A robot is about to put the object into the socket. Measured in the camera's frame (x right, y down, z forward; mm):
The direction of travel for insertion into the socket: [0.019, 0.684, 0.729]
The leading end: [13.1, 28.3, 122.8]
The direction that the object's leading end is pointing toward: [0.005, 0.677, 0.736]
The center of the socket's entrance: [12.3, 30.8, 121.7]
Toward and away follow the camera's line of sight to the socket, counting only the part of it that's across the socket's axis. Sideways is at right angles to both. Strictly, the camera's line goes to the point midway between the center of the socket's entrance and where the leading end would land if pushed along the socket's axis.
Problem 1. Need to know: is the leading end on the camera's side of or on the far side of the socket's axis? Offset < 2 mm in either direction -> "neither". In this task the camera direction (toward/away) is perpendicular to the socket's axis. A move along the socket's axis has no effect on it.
Far side

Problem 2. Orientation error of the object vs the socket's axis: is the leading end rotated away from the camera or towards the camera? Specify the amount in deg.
0°

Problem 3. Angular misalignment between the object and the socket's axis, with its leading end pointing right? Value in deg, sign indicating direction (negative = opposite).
-1
